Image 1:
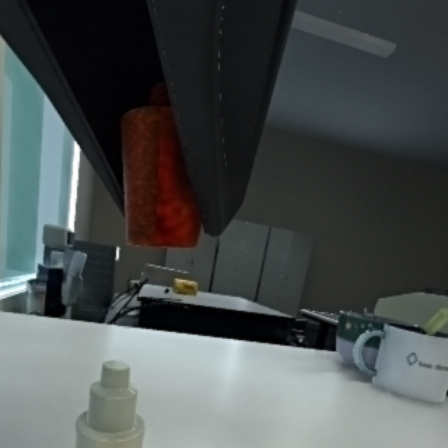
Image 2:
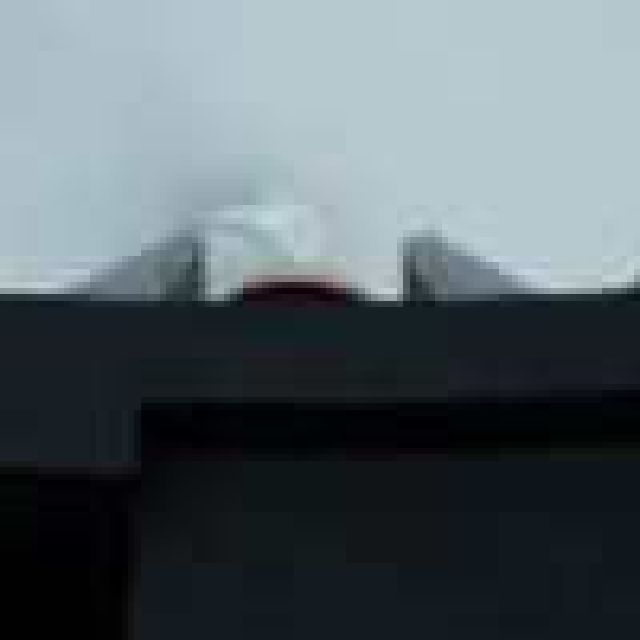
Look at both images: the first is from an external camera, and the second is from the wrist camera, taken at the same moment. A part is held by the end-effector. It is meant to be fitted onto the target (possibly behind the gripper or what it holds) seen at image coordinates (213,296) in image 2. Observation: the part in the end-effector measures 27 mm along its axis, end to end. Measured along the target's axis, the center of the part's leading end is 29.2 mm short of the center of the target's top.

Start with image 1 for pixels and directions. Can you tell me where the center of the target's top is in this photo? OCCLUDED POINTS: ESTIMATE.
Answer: [116, 364]
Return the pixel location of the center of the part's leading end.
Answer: [163, 245]
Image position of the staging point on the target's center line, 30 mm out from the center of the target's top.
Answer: [130, 237]
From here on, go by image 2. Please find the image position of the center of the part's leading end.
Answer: [304, 331]
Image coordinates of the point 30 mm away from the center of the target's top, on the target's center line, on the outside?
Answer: [193, 321]
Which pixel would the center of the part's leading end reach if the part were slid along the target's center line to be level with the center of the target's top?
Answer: [307, 305]
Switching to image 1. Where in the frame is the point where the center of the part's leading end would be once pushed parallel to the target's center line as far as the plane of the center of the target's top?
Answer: [145, 378]
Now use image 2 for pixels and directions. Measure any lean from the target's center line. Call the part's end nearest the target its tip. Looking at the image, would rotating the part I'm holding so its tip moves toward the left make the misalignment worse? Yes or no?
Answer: No
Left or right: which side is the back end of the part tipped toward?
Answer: Left
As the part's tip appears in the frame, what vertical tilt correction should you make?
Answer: Tip tilted down
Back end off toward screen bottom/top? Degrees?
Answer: Toward screen bottom, 8°
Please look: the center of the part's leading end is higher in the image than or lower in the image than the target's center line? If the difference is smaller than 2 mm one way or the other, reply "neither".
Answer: neither
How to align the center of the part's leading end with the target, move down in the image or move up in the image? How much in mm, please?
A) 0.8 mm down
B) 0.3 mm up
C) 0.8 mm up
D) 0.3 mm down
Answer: C
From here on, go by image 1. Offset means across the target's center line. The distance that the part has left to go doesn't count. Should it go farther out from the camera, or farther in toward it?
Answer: Farther out from the camera, 7.2 mm.
